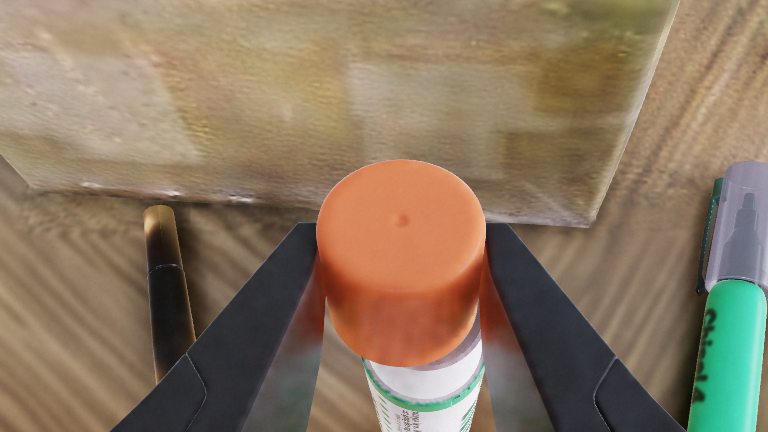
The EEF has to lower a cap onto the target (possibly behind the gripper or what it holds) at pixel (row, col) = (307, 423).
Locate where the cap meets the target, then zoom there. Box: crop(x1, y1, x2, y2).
crop(270, 152, 550, 432)
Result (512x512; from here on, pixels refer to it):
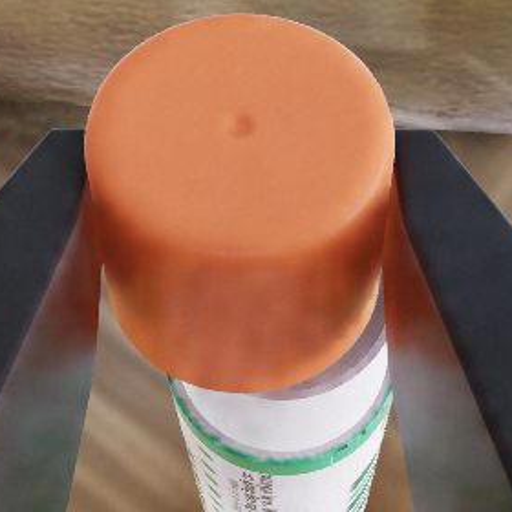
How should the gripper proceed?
Tilt the cap's tail end 9° towards the camera, pivoting on its lower end. Move the cap 3.6 mm right and 0.6 mm towards the camera. Then slide it straight on.
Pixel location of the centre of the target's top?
(280, 284)
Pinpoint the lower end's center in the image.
(242, 269)
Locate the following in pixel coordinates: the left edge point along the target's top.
(162, 289)
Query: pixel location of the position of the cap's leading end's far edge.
(238, 158)
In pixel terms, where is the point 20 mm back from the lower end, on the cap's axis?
(239, 146)
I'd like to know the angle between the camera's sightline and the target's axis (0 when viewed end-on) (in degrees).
21°
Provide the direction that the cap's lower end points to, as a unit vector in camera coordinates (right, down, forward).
[0.03, 0.60, 0.80]
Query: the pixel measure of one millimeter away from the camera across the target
9.8
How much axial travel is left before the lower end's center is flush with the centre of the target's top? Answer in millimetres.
3.0 mm
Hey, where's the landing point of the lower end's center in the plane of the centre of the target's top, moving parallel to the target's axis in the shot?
(243, 280)
